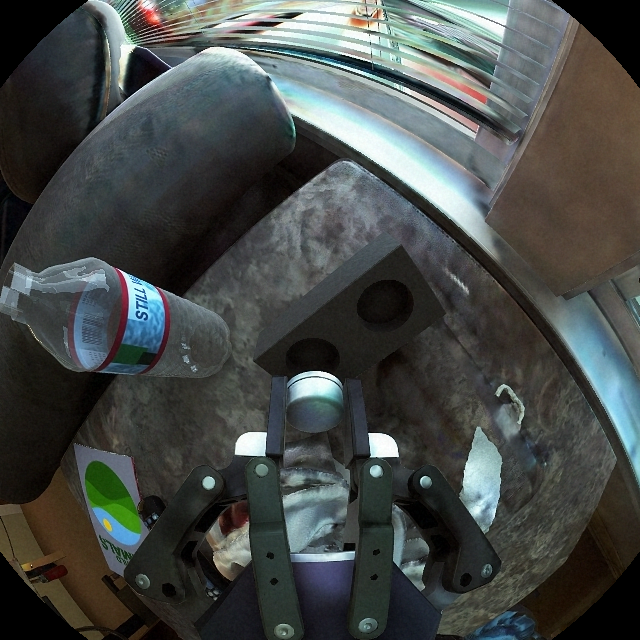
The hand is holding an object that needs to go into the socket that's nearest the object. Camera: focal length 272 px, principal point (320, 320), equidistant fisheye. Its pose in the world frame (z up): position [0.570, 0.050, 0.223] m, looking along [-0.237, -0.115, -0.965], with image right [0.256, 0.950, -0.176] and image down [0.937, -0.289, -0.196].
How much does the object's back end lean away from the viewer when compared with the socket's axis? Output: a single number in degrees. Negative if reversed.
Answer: 0

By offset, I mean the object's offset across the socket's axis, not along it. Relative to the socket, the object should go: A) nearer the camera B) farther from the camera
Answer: A

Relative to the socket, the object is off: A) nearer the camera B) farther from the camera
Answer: B
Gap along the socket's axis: 21 mm
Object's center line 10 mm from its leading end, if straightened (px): (314, 408)
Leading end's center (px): (314, 392)
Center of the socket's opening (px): (312, 360)
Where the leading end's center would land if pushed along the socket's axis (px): (312, 364)

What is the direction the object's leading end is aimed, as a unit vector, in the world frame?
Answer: [-0.70, -0.01, -0.72]
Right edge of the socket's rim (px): (340, 359)

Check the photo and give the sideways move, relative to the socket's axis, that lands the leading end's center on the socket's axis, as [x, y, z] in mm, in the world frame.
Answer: [-2.1, 1.0, 2.0]

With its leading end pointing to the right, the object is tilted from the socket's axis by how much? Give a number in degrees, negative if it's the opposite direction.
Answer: -1
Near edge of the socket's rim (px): (311, 337)
